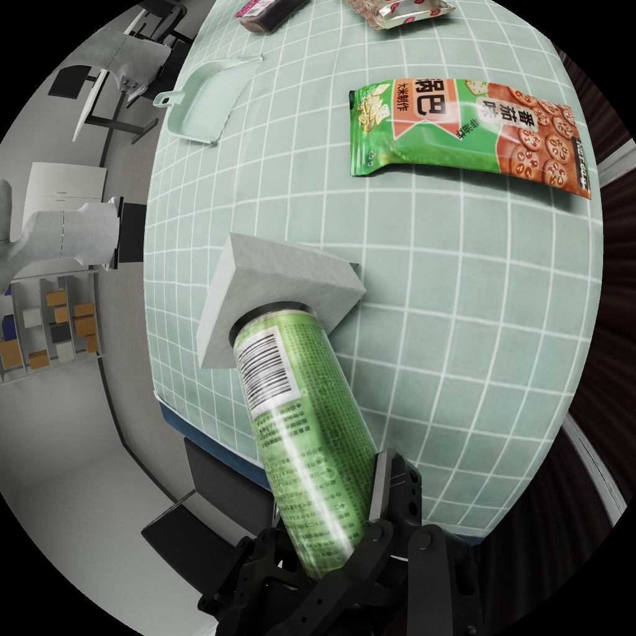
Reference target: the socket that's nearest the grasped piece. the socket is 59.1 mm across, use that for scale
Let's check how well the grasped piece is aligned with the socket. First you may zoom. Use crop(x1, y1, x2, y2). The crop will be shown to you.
crop(10, 246, 400, 636)
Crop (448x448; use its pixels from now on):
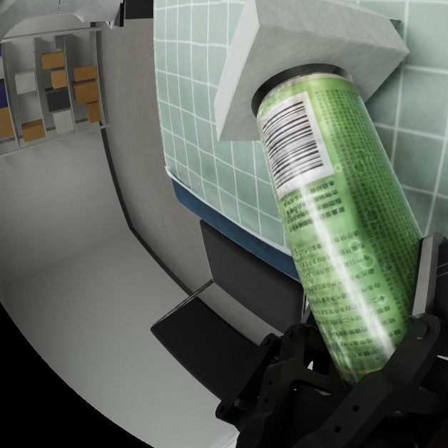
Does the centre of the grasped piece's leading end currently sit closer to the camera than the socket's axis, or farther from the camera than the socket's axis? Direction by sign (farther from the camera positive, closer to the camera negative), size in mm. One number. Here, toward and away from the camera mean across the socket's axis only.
-2.7
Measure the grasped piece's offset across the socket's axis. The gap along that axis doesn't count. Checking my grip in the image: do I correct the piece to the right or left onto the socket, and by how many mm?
Left, 1.0 mm
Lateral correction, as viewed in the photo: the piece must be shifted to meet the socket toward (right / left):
Left
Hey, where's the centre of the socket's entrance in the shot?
(303, 99)
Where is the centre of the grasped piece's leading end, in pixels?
(306, 102)
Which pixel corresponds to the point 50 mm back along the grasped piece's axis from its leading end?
(335, 188)
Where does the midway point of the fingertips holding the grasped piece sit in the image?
(386, 267)
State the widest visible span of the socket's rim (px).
105 px
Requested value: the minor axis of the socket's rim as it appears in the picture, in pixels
59 px
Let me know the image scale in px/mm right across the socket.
1.8
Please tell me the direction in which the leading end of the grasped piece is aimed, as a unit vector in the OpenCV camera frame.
[-0.34, -0.78, 0.53]
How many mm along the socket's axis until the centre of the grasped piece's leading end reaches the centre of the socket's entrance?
4.3 mm
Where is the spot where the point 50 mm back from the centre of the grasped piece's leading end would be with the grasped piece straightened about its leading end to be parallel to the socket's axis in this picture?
(334, 188)
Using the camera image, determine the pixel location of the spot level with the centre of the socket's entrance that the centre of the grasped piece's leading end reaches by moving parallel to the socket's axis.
(304, 96)
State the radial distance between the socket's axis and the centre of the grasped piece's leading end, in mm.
2.9 mm
